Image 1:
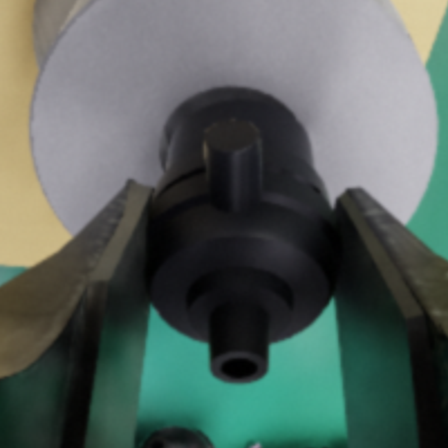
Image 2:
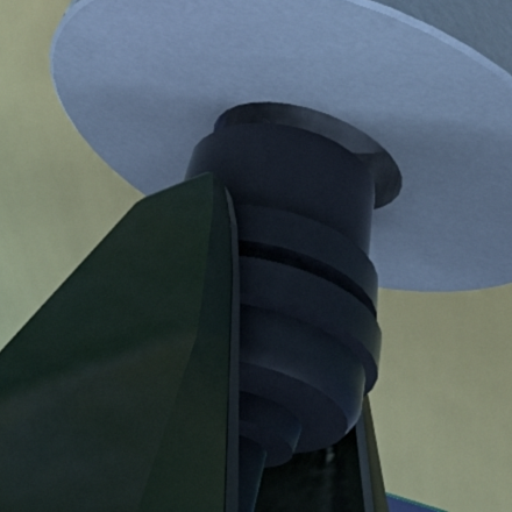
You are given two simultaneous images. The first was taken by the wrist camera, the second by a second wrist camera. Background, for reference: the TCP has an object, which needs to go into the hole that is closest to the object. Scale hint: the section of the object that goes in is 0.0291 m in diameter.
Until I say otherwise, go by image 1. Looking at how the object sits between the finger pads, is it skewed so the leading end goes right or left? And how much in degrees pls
0 deg
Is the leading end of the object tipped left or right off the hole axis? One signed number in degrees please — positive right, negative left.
-1
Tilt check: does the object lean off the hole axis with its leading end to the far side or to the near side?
near side
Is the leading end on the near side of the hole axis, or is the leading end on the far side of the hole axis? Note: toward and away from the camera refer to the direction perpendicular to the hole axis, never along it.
near side
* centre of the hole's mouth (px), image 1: (232, 152)
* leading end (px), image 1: (240, 156)
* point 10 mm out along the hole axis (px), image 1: (231, 178)
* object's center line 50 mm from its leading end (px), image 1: (239, 366)
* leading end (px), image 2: (281, 180)
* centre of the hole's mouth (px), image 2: (306, 160)
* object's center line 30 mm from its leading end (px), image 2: (243, 366)
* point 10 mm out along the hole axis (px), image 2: (286, 216)
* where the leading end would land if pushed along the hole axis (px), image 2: (290, 154)
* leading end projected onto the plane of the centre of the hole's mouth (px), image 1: (240, 144)
